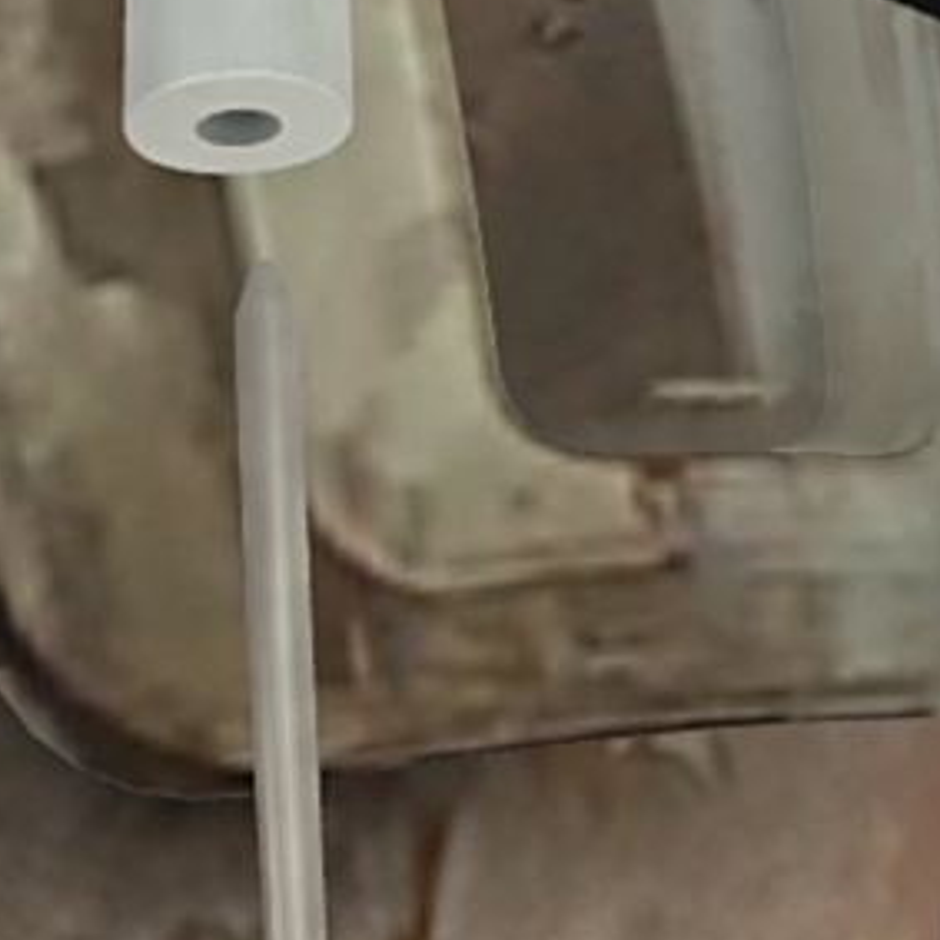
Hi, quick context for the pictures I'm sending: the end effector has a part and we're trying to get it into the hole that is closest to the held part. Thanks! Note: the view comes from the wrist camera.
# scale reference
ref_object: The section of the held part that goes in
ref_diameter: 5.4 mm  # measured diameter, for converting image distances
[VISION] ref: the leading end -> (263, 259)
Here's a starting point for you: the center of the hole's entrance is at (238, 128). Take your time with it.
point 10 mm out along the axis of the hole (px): (240, 220)
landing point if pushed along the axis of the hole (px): (261, 169)
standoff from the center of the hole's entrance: 10.1 mm
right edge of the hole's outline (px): (283, 126)
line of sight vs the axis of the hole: 59 degrees
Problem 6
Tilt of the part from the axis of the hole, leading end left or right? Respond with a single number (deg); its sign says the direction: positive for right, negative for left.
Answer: 0
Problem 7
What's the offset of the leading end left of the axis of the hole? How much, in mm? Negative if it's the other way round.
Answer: -1.9
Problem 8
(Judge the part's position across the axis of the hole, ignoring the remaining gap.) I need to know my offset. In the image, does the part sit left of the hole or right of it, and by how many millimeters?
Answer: Right of it, 1.9 mm
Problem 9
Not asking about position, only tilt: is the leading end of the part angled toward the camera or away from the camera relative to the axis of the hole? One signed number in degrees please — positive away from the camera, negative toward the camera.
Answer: 0
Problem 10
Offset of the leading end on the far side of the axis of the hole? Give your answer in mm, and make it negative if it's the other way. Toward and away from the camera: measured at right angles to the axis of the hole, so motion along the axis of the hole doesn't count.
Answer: 8.6
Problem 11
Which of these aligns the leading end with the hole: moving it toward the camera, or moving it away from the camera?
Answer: toward
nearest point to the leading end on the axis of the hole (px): (240, 221)
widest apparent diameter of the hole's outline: 89 px
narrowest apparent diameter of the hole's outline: 37 px
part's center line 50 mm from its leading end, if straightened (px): (280, 776)
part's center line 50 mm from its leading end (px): (285, 776)
